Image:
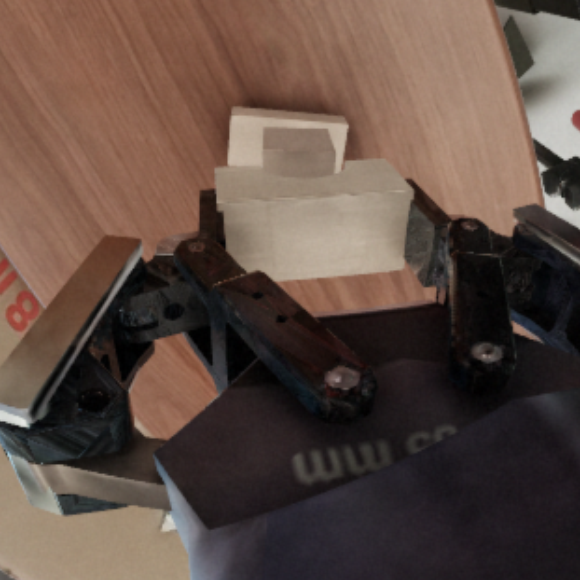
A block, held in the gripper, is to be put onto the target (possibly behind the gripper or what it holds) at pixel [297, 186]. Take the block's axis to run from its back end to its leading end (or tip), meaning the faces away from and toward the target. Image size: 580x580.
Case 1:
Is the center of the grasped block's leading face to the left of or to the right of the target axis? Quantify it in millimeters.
Right, 1 mm
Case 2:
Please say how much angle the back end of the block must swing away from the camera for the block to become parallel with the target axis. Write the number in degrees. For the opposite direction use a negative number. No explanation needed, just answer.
1.1
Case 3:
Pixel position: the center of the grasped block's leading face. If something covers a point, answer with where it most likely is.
(301, 200)
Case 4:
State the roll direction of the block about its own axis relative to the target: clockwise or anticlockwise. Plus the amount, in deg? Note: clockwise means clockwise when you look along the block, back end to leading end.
Anticlockwise, 1.7°
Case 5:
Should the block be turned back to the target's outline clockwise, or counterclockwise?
clockwise
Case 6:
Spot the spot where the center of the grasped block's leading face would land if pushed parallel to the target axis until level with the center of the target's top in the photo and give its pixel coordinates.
(299, 177)
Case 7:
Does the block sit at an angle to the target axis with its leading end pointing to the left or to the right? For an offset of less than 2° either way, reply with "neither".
Left
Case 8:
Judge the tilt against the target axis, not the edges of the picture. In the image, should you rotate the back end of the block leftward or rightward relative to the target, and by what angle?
Leftward, 7.3°
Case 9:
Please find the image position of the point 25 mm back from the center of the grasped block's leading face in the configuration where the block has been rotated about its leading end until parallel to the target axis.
(306, 236)
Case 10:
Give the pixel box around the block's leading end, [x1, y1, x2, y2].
[214, 157, 385, 240]
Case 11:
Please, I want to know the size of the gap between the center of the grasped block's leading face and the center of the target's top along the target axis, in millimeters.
20 mm
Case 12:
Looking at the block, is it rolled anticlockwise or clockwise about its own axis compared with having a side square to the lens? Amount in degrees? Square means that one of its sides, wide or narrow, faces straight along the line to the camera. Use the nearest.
Clockwise, 22.4°
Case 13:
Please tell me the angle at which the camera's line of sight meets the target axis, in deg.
25.3°
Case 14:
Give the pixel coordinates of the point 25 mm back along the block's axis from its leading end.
(316, 233)
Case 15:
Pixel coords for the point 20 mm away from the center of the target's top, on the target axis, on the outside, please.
(300, 209)
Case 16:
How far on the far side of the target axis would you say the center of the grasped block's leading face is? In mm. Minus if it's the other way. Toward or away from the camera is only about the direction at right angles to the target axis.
-4
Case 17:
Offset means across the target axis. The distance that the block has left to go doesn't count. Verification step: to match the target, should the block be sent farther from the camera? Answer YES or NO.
YES
